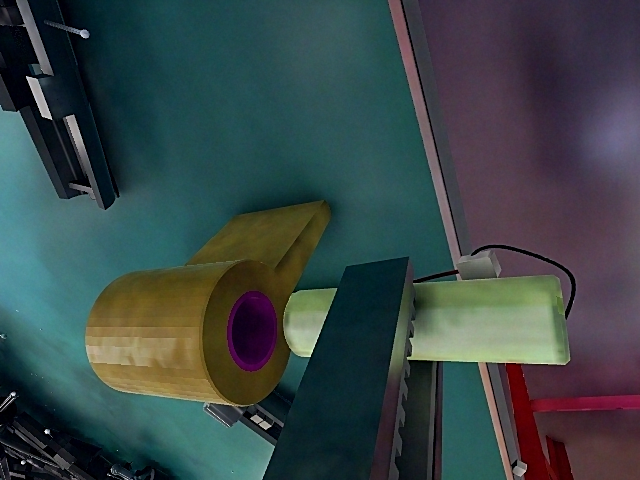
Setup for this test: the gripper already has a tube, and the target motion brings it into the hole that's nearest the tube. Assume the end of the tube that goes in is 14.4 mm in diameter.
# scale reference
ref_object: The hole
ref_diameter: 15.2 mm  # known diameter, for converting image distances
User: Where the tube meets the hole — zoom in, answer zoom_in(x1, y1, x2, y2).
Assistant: zoom_in(140, 100, 520, 480)
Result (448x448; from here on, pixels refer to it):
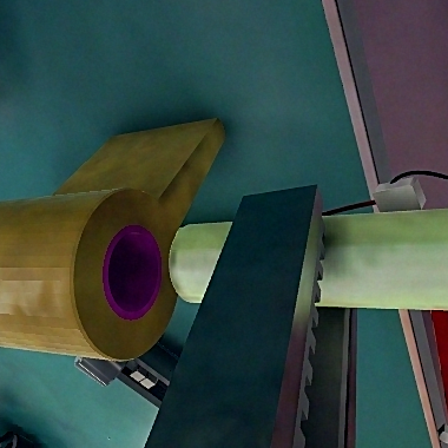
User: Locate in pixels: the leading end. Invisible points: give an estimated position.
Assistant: (186, 262)
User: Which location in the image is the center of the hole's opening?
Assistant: (134, 271)
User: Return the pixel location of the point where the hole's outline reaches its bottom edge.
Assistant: (133, 312)
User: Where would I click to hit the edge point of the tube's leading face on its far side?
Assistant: (206, 263)
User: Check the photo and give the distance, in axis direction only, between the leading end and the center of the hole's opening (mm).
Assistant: 10.1 mm
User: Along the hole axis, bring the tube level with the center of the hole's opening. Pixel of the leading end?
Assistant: (144, 263)
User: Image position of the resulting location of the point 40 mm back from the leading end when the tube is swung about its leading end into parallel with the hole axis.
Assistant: (410, 261)
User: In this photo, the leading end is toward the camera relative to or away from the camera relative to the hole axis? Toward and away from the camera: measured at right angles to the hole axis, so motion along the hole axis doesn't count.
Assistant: Away
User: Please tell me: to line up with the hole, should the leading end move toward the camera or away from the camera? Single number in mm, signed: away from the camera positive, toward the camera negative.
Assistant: -3.0
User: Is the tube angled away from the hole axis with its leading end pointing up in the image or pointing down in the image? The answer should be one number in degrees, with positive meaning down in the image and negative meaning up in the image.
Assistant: 1
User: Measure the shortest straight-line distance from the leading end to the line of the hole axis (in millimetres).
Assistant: 3.4 mm
